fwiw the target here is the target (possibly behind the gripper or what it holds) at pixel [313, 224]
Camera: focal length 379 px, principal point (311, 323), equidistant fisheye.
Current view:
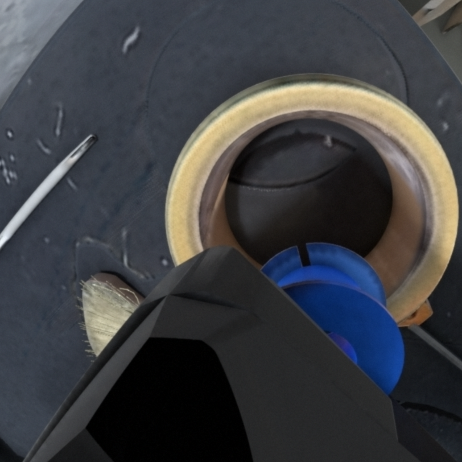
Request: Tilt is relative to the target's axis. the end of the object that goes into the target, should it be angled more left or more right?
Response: left
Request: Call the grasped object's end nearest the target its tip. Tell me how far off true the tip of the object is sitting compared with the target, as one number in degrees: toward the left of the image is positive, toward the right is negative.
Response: -3.1°
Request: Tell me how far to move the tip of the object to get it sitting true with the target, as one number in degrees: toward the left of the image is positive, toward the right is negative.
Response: 3.1°
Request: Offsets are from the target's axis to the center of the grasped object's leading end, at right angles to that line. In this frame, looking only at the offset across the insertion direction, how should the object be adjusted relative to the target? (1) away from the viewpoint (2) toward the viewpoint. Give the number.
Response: 2
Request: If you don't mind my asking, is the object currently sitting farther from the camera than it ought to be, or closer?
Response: farther
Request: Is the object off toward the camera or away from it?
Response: away
